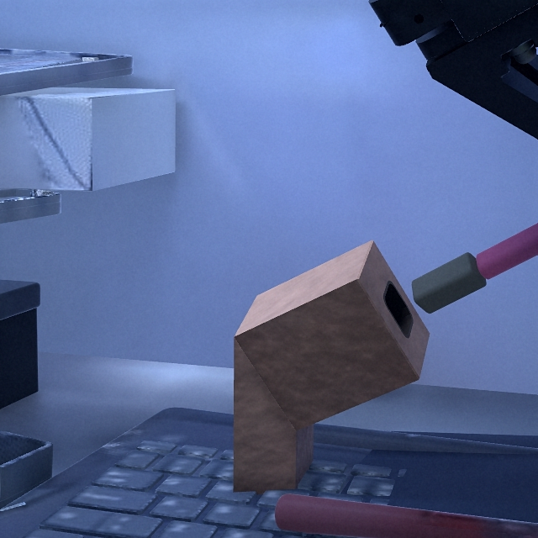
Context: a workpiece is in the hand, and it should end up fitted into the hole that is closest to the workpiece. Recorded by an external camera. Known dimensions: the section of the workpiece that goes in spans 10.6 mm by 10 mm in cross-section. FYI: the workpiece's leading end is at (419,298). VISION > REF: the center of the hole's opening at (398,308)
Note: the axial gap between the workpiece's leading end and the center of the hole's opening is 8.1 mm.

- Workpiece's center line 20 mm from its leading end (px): (471,271)
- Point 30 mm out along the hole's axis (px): (479,272)
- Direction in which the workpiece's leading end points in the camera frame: [-0.76, 0.44, 0.47]
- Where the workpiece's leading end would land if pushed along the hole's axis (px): (398,307)

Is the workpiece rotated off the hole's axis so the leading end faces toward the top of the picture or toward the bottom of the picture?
Down

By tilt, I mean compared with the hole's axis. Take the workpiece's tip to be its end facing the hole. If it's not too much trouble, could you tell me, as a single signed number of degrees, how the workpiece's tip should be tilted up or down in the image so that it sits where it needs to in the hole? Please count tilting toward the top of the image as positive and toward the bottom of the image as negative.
+3°

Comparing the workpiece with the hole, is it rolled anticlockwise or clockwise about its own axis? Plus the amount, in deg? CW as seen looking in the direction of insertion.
27° anticlockwise

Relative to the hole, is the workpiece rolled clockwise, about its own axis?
No

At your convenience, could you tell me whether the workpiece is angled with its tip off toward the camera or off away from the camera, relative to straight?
Away

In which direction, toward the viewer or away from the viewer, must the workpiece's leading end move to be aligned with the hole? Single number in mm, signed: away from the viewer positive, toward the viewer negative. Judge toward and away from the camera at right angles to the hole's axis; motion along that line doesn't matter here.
-0.5

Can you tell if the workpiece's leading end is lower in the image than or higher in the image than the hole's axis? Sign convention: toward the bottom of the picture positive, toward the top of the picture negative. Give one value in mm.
-0.4
